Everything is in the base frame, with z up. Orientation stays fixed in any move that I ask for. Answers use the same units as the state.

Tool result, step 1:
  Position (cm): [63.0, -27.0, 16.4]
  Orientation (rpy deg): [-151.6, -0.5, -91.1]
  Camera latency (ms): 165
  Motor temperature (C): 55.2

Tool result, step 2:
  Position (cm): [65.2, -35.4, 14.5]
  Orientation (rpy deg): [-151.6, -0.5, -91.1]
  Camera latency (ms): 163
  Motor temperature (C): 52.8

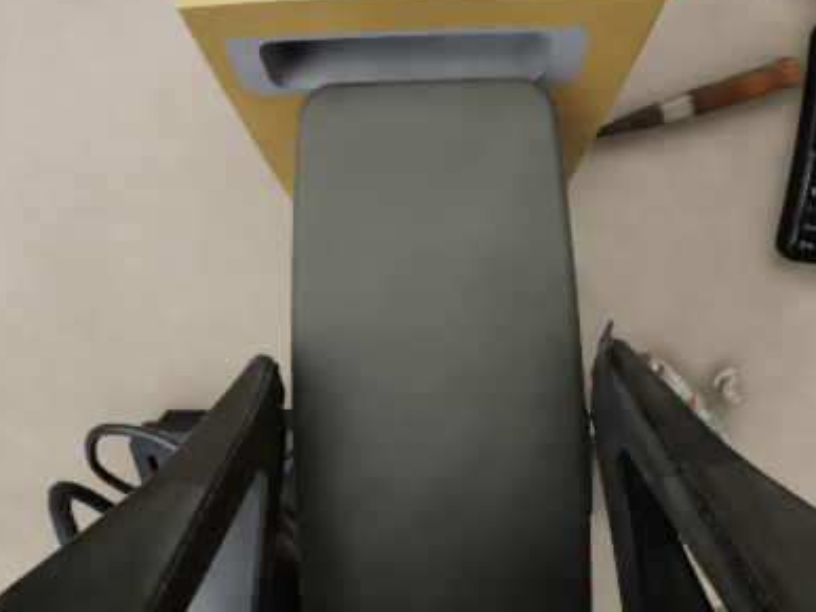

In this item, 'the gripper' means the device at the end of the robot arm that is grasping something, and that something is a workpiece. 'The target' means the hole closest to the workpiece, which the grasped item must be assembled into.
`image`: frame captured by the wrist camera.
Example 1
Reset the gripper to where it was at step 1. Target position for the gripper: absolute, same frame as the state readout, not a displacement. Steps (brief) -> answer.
Now at [65.2, -35.4, 14.5]
Move by [-2.2, 8.4, 1.9]
x: 65.2 - 2.2 = 63.0
y: -35.4 + 8.4 = -27.0
z: 14.5 + 1.9 = 16.4
Final answer: [63.0, -27.0, 16.4]
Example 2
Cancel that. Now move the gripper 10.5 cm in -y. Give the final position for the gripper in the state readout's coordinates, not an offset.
[65.2, -45.9, 14.5]
